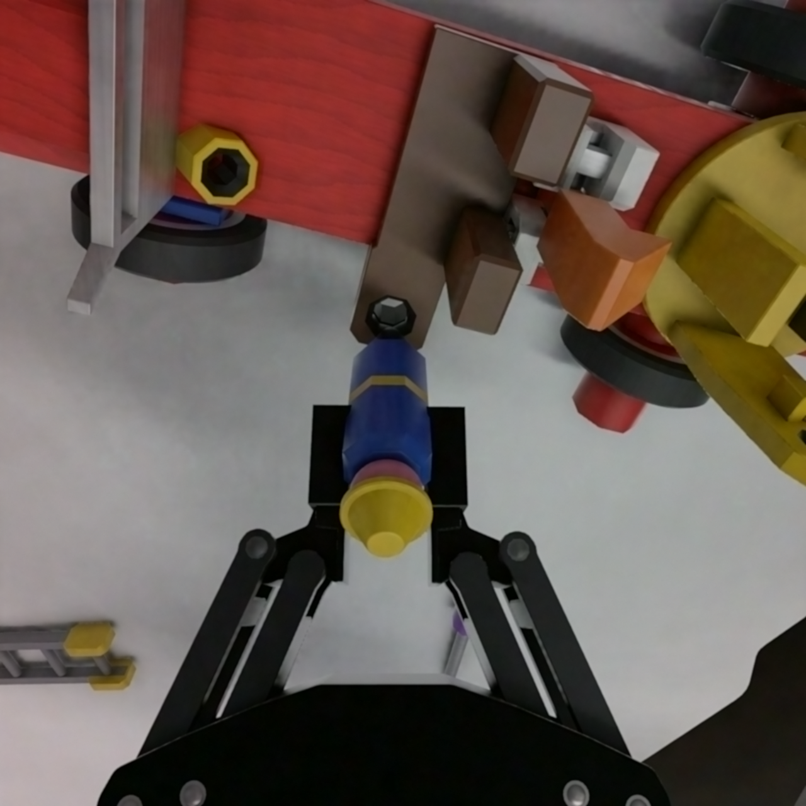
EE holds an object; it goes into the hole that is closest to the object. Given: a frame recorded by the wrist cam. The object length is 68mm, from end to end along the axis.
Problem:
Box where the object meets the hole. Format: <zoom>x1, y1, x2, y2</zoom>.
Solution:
<zoom>320, 250, 470, 400</zoom>
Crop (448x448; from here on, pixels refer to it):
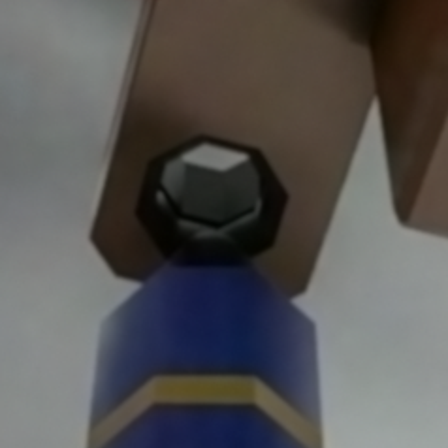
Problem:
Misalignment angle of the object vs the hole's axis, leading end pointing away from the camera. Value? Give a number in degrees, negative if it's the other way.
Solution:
0
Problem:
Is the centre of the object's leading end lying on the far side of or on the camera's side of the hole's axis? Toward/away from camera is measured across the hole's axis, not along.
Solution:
far side
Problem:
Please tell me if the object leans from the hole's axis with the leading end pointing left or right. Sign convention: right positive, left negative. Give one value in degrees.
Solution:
0
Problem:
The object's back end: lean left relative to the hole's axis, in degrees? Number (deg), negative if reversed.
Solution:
0
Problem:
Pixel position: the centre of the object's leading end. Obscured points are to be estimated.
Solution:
[210, 254]
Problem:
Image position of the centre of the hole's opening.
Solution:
[211, 205]
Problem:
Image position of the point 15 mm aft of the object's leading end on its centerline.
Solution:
[208, 351]
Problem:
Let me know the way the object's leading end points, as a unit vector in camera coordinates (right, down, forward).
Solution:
[0.00, -0.58, 0.82]
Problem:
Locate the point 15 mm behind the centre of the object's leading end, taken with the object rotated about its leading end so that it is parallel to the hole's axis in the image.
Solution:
[207, 351]
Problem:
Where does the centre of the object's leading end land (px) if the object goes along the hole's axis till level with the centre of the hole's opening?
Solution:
[211, 239]
